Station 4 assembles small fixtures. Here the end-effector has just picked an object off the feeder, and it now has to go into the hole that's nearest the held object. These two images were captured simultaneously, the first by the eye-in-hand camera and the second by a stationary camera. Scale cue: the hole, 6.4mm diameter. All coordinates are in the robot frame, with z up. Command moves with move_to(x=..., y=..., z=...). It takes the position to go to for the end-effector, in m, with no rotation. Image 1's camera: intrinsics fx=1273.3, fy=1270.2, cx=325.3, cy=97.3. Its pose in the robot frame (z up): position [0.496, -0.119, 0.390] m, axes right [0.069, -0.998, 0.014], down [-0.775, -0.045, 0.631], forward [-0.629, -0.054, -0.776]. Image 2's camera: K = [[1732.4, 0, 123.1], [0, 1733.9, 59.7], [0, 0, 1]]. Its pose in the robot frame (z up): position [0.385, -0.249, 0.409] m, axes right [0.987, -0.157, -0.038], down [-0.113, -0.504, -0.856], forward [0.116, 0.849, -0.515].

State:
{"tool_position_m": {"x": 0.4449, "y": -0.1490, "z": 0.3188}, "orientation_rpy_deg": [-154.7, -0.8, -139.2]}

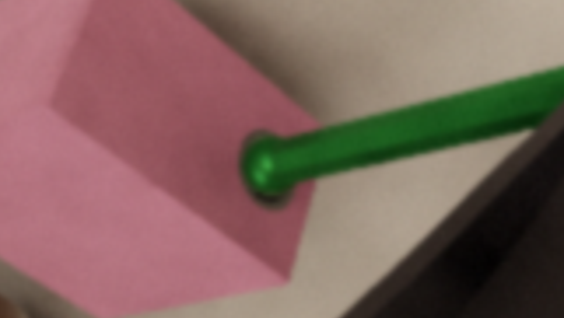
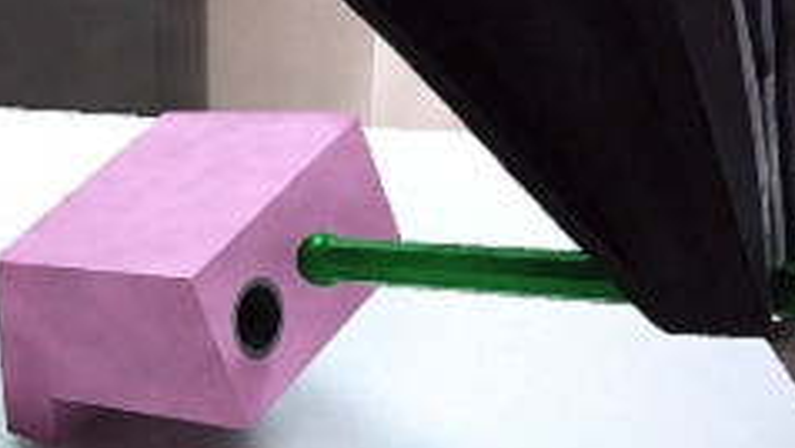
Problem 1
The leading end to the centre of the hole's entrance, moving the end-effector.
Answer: move_to(x=0.4402, y=-0.1507, z=0.3135)
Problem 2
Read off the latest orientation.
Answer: [-154.7, -0.8, -139.2]
